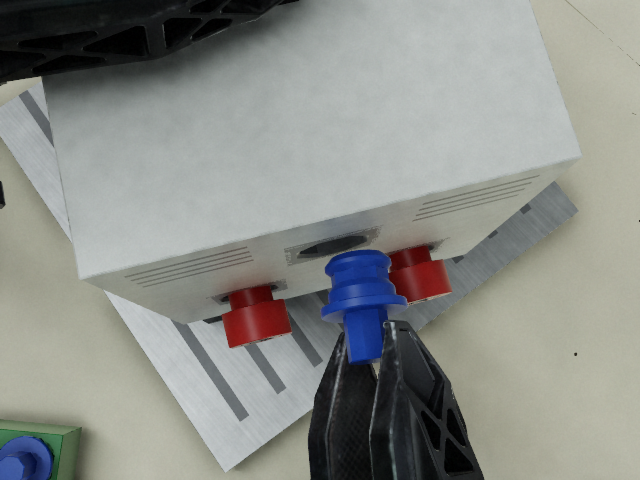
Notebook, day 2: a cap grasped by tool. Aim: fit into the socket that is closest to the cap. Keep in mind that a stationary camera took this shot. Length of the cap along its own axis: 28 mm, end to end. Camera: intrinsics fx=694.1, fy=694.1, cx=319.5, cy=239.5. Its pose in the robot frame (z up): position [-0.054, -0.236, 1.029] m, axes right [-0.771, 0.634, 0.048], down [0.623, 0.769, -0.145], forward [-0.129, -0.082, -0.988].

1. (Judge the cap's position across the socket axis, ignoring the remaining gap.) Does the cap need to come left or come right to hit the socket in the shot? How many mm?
Left, 5.9 mm

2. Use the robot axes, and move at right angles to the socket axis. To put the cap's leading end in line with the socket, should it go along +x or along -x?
+x

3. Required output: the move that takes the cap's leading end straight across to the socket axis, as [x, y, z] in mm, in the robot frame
[4.7, -1.7, -8.3]

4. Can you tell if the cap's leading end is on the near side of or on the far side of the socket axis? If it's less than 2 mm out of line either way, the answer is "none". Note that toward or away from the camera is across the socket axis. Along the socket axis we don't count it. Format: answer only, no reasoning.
near side

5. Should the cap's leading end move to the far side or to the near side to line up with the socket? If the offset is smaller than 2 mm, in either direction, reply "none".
far side

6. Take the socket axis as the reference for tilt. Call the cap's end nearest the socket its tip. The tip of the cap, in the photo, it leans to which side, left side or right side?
right

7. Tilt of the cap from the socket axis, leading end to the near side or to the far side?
far side

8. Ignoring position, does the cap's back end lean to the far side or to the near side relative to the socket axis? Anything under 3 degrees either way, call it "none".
near side

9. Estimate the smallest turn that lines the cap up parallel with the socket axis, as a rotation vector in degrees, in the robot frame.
[-5, 2, 8]
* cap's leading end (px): (356, 257)
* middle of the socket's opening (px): (331, 246)
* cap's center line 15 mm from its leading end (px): (364, 312)
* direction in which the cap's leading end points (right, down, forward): [-0.12, -0.95, 0.29]
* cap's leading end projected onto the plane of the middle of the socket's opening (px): (351, 236)
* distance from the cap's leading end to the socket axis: 9.7 mm
